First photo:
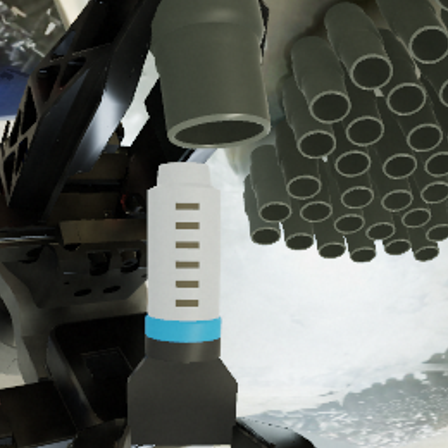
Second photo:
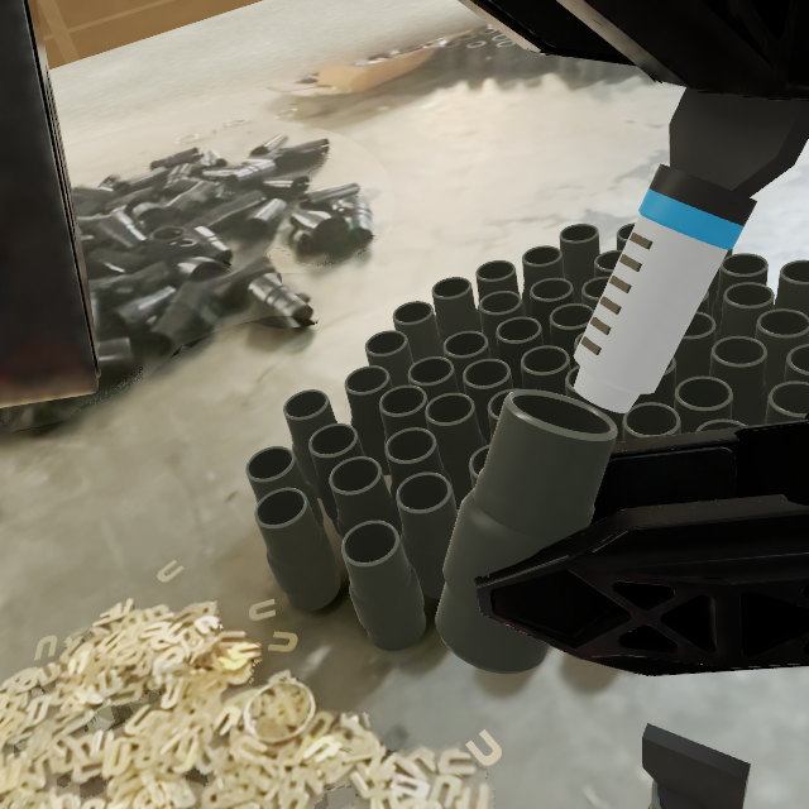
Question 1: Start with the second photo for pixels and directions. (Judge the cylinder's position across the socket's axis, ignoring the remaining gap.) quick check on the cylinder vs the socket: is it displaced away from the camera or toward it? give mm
toward the camera, 5.4 mm
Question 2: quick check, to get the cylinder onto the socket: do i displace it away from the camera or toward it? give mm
away from the camera, 5.4 mm
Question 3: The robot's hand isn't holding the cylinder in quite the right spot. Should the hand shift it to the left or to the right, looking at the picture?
It should shift it to the left.
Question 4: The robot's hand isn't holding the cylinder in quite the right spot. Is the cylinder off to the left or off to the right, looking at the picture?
It's off to the right.
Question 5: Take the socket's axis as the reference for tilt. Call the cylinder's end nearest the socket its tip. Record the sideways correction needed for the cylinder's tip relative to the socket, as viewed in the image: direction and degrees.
Right, 7.5°
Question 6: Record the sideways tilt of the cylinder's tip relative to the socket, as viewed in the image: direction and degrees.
Left, 7.5°
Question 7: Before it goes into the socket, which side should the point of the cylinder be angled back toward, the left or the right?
It should be angled back toward the right.
